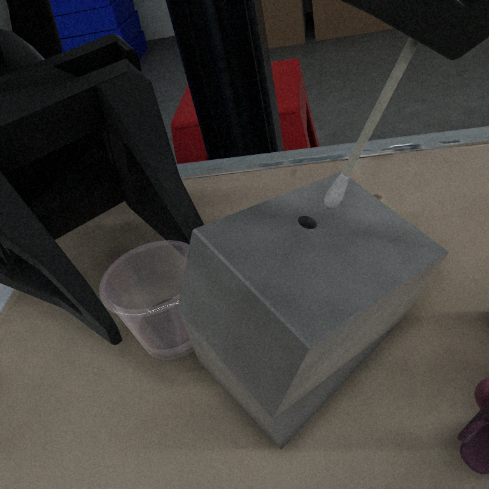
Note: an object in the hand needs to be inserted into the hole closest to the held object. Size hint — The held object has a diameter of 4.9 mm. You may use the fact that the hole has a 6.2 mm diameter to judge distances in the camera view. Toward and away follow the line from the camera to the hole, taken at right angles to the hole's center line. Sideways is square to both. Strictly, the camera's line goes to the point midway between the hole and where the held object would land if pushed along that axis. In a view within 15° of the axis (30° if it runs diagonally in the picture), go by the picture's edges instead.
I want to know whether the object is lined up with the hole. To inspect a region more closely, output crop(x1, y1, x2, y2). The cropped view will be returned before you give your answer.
crop(230, 80, 390, 240)
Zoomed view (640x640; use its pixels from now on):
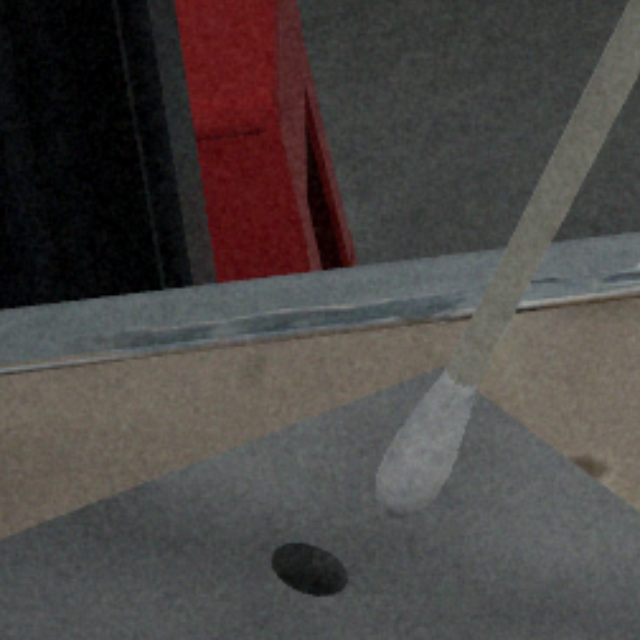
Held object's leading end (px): (392, 513)
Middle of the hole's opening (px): (309, 569)
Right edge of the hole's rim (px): (347, 584)
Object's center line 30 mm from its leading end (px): (557, 188)
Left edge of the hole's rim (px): (271, 554)
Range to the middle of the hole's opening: 15.1 cm
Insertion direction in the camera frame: [-0.21, 0.72, 0.67]
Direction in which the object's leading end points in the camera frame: [-0.23, 0.64, 0.73]
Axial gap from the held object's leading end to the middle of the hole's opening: 6 mm
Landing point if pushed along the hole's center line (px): (367, 572)
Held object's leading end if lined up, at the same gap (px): (333, 509)
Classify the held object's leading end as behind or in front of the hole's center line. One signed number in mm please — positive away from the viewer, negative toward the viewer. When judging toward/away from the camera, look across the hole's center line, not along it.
2
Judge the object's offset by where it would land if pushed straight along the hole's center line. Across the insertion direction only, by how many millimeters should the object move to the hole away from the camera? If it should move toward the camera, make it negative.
-2 mm
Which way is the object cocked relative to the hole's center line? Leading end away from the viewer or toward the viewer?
Away
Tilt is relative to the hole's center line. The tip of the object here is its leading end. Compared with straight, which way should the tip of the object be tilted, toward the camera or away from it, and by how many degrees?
Toward the camera, 5°
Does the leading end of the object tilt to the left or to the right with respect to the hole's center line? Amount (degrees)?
Left, 3°
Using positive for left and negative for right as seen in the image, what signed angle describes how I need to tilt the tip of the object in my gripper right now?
-3°
